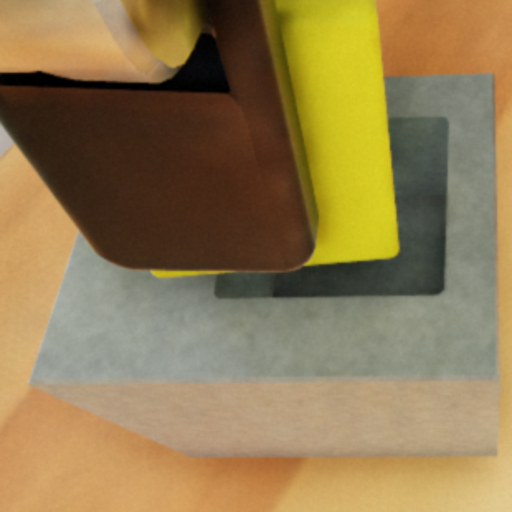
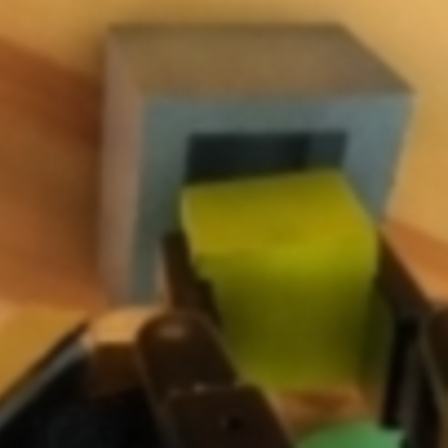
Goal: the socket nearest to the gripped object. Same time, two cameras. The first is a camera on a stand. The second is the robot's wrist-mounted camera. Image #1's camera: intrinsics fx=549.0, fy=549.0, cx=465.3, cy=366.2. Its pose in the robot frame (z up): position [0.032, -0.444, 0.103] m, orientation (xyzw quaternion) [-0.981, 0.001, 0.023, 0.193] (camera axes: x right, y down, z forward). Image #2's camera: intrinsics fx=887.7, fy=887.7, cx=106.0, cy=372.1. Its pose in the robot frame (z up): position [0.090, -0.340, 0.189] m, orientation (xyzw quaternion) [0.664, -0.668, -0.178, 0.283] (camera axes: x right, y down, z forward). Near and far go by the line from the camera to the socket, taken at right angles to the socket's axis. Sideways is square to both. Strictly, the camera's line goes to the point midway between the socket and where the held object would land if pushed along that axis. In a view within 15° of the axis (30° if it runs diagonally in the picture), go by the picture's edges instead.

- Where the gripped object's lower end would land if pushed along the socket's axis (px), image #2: (255, 237)
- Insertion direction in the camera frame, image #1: [0.05, 0.38, 0.92]
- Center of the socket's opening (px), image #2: (258, 207)
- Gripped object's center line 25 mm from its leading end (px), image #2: (283, 309)
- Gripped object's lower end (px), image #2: (261, 247)
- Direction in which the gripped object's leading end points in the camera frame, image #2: [-0.01, -0.55, 0.84]
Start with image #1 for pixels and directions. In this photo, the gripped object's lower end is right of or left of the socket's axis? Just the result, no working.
Left
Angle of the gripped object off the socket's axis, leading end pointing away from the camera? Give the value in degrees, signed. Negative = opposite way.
-5
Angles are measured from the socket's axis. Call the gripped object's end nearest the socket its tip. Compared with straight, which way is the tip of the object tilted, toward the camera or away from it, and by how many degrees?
Toward the camera, 5°
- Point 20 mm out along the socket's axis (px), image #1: (289, 78)
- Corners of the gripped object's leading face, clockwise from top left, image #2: (180, 184), (338, 166), (335, 304), (191, 319)
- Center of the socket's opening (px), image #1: (338, 201)
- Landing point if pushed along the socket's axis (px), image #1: (291, 205)
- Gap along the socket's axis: 3.7 mm
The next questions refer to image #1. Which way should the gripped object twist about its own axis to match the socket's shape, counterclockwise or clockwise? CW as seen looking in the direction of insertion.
Clockwise
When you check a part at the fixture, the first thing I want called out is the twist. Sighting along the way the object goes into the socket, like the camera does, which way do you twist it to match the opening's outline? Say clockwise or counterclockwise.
clockwise
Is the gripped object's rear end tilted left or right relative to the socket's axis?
Right
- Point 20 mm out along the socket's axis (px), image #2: (289, 260)
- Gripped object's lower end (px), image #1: (281, 187)
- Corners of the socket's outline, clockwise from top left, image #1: (248, 122), (448, 116), (444, 295), (212, 298)
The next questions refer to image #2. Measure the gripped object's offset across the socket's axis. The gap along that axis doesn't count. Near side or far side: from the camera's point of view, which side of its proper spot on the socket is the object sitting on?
Far side
